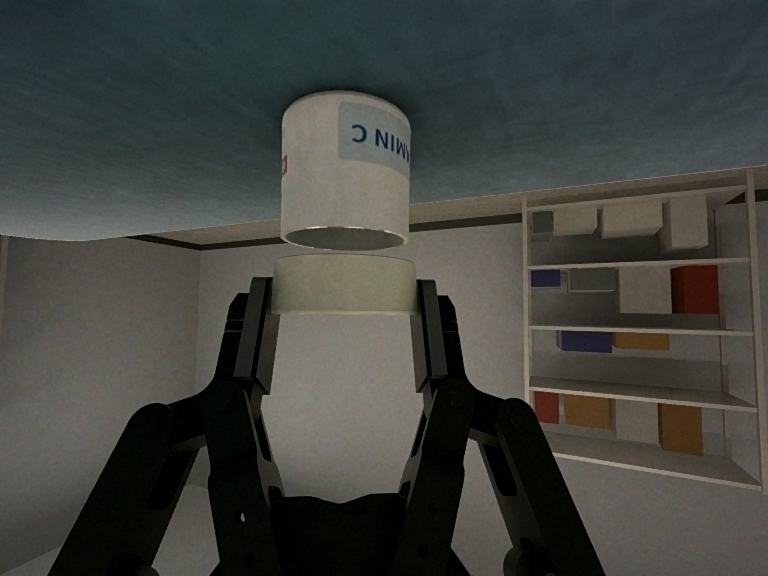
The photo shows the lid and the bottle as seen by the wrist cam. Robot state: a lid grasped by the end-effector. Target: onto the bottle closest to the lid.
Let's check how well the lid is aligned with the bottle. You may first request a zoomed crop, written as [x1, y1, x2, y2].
[210, 160, 440, 390]
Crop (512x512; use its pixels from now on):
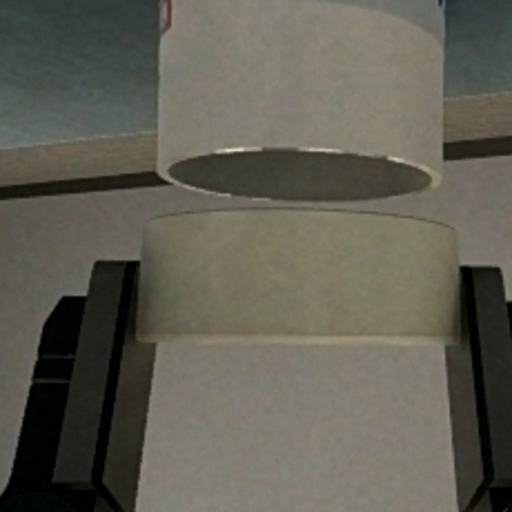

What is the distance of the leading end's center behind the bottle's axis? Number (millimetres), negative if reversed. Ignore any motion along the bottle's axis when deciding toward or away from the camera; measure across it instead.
-0.2

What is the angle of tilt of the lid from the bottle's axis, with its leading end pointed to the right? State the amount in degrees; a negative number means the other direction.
0

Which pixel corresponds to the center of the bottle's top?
(302, 179)

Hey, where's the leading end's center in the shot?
(303, 232)

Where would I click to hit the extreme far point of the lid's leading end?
(303, 248)

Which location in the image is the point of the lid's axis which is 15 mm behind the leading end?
(302, 319)

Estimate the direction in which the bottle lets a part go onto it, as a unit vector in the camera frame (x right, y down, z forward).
[0.01, -1.00, 0.06]

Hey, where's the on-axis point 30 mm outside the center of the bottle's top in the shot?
(299, 353)

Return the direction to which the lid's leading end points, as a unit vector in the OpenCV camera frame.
[0.01, -1.00, 0.06]

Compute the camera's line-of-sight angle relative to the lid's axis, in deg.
83 degrees

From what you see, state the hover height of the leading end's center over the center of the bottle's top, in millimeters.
9.1 mm

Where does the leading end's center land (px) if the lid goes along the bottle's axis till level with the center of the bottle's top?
(304, 179)
